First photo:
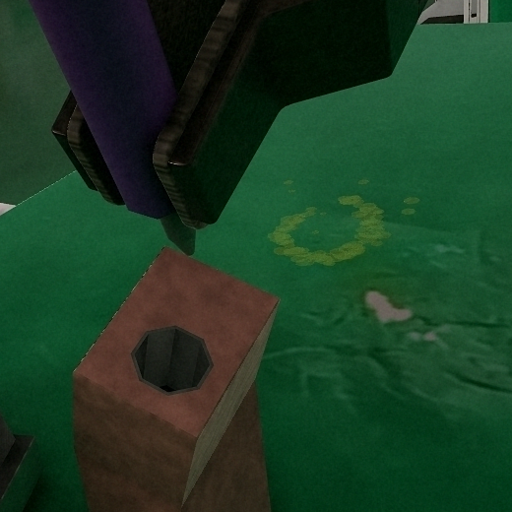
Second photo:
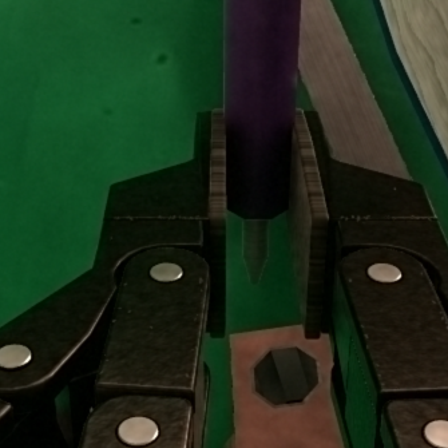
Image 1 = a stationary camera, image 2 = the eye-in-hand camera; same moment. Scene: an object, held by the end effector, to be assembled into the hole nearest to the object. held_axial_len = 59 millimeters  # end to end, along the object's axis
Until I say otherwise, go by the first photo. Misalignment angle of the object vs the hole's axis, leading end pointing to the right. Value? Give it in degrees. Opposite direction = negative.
+17
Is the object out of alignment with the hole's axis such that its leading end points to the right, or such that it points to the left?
right
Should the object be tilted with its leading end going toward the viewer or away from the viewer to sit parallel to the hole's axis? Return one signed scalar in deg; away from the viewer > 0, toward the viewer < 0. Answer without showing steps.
-9
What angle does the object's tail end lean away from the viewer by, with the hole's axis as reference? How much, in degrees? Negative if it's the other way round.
-9
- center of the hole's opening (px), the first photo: (171, 359)
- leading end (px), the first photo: (189, 251)
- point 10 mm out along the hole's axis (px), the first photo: (176, 328)
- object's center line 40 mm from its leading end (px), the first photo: (115, 66)
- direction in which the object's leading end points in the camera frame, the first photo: [0.34, 0.52, 0.78]
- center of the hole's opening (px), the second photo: (285, 375)
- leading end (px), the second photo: (254, 281)
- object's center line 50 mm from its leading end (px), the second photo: (261, 20)
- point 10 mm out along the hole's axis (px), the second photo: (276, 348)
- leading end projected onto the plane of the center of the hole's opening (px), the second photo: (284, 373)
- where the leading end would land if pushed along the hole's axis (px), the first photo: (172, 361)
